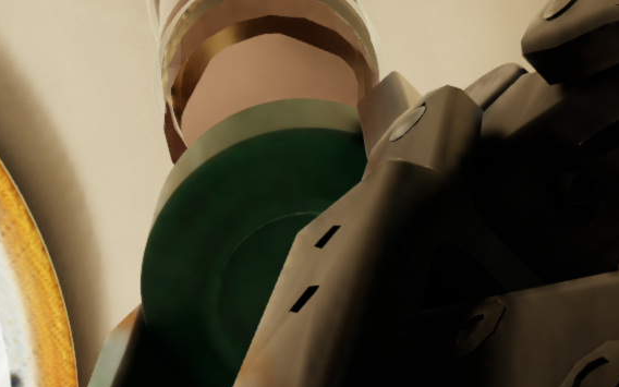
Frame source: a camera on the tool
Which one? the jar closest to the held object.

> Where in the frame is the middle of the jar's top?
(274,124)
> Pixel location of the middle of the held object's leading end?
(299,239)
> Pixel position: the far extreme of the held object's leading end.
(323,370)
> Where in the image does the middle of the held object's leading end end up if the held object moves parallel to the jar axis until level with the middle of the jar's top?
(283,153)
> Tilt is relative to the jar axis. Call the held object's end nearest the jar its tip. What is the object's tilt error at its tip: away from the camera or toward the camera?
The tip is off by 2° away from the camera.
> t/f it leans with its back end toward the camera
true
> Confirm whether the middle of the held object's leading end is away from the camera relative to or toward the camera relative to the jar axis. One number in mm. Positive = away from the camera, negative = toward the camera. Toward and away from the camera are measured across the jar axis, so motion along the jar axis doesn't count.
+5.1
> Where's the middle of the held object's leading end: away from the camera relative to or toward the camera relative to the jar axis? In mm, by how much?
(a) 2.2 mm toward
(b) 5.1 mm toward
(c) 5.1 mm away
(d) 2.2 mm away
c
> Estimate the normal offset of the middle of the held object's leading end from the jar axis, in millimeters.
5.1 mm
